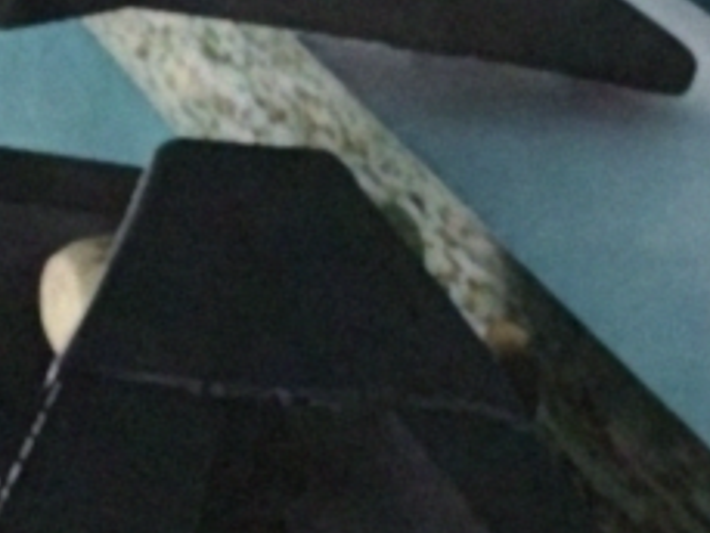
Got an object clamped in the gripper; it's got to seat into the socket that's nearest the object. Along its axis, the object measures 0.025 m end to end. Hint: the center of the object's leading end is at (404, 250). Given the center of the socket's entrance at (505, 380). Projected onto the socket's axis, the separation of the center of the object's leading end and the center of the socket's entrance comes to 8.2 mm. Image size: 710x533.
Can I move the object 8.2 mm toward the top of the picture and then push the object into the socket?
No. That move goes the wrong way. Tilt the object's back end 9.8° toward the top of the picture, pivoting on its leading end. Shift the object 8.2 mm toward the bottom of the picture. Then push it straight in.
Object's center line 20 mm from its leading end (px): (129, 294)
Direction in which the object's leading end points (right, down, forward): [0.86, -0.02, 0.51]
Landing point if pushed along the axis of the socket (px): (508, 255)
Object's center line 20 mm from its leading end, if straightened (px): (129, 238)
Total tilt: 9.8°
